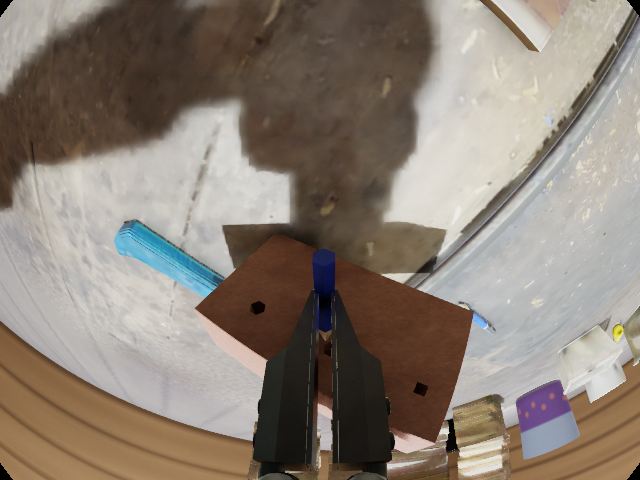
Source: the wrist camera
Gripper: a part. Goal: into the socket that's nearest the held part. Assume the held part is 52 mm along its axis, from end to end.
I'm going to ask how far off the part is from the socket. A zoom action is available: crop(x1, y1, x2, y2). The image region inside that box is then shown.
crop(270, 280, 370, 380)
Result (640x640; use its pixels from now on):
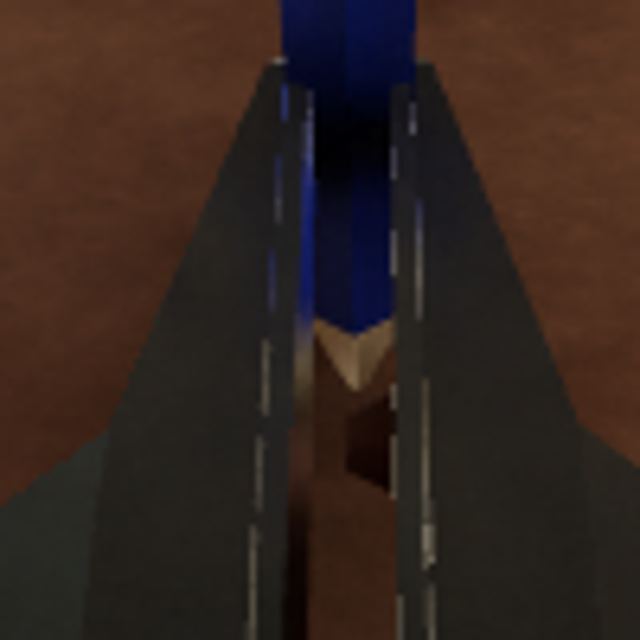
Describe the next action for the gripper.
Move the part 3.3 mm to the right and 1.7 mm nearer to the camera. Then guide it straight in.
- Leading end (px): [357, 383]
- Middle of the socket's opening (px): [400, 442]
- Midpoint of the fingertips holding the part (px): [352, 64]
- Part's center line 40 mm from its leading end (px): [348, 17]
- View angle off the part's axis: 29°
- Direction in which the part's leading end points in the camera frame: [0.03, 0.77, 0.64]
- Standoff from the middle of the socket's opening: 5.8 mm
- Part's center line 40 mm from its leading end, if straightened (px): [368, 26]
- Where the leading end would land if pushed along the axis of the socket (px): [356, 419]
